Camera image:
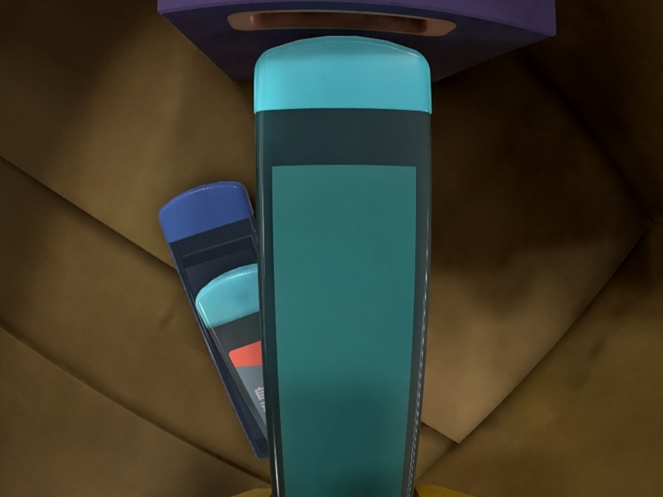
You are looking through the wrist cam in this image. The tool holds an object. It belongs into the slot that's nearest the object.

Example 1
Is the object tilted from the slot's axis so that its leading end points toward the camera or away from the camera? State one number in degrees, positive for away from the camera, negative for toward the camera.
+10.3
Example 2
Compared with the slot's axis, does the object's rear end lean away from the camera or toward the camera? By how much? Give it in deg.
10.3° toward
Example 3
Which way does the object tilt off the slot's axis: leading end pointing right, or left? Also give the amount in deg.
1.0° left
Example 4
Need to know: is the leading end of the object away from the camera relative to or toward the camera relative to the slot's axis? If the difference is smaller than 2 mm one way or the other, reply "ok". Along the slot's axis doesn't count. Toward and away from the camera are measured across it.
Away
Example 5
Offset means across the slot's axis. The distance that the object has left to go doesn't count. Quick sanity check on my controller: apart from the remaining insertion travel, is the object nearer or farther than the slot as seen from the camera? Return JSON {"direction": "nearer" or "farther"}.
{"direction": "farther"}
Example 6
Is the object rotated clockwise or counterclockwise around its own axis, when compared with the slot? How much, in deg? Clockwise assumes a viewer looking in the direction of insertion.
3.9° counterclockwise
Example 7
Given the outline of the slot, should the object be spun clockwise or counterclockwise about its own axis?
Clockwise
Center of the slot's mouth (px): (342, 20)
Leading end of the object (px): (341, 41)
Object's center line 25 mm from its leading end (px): (343, 168)
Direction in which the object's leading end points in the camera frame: [-0.01, -0.96, -0.27]
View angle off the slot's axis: 72.0°
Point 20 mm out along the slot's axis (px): (342, 123)
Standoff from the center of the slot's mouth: 4 mm
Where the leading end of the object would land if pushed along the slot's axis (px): (341, 24)
